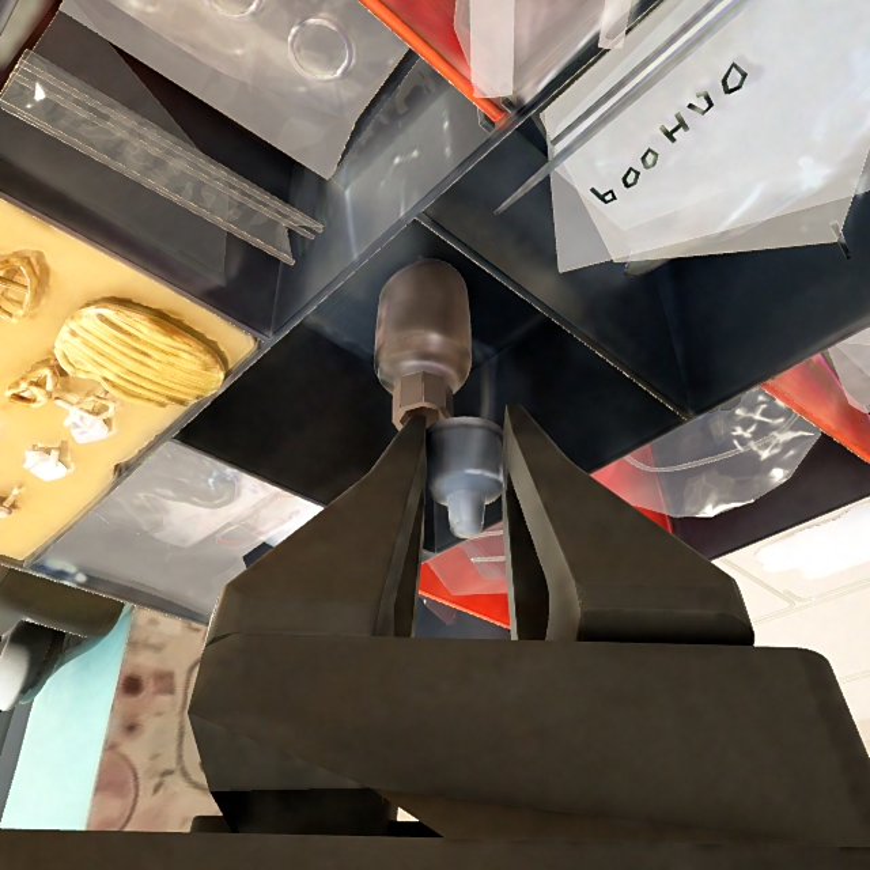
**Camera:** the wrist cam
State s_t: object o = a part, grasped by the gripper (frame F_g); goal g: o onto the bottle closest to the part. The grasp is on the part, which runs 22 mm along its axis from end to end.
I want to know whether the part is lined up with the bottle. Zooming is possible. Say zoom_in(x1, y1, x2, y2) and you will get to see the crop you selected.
zoom_in(330, 320, 580, 570)
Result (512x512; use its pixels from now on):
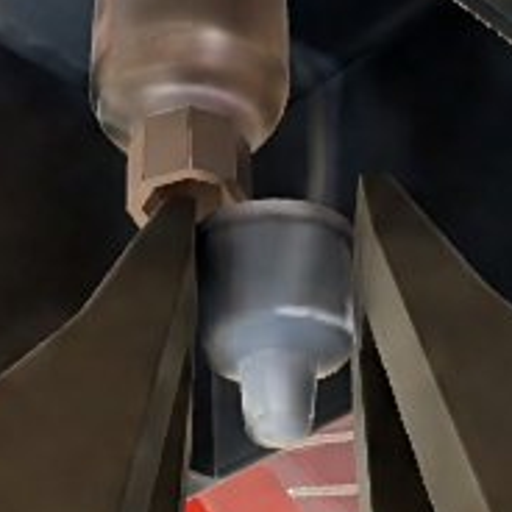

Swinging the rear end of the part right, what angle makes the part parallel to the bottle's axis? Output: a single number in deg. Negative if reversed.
1

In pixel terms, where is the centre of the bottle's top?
(190, 208)

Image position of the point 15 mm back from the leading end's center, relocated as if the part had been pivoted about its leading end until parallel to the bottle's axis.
(277, 363)

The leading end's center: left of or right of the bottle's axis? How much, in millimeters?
8.2 mm right

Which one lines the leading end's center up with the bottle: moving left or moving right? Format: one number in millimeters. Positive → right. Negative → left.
-8.2

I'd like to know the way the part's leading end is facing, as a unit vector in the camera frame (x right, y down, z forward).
[-0.01, -0.86, 0.50]

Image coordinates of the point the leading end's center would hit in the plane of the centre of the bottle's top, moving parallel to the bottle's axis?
(270, 214)

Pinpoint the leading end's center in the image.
(271, 239)

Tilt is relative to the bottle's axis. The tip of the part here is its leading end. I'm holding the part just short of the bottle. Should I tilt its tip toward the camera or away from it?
Away from the camera.

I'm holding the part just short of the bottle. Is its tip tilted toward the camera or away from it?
Toward the camera.

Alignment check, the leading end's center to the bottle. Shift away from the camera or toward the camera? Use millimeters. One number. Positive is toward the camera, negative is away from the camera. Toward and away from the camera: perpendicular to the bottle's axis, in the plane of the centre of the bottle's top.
1.4

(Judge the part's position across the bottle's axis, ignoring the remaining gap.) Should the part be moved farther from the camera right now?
No

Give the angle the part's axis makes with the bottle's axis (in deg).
7
